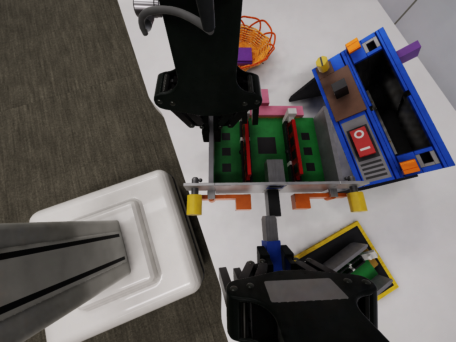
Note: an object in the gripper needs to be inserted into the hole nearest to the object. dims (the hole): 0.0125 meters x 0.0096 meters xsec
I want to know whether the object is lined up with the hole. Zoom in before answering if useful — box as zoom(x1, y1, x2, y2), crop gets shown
zoom(210, 170, 330, 290)
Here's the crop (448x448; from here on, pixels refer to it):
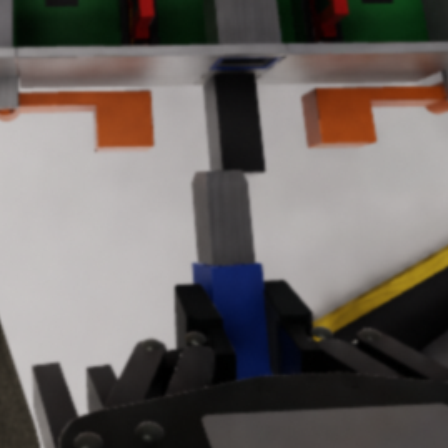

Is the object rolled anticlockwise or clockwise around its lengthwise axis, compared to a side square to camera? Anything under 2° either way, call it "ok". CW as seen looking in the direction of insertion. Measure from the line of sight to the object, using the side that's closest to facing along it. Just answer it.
Clockwise

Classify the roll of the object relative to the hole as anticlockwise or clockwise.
Clockwise

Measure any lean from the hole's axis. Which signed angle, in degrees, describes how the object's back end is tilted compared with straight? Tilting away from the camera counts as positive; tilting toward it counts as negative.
+5°

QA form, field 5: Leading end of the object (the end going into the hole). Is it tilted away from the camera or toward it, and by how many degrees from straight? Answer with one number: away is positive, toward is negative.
-5°

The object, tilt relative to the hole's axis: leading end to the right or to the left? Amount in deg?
0°

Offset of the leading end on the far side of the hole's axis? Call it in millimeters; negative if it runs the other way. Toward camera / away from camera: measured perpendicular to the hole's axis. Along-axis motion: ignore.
0

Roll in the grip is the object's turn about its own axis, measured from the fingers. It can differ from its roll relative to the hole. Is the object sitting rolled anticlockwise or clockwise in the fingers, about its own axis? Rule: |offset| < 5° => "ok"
Clockwise

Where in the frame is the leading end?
(218, 170)

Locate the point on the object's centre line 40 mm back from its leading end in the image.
(232, 334)

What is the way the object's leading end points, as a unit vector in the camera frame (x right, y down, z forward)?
[-0.04, -0.97, 0.24]

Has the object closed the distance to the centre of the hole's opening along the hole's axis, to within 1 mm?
No

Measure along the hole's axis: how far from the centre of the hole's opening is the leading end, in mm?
28 mm

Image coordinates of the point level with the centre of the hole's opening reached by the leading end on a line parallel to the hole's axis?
(209, 66)
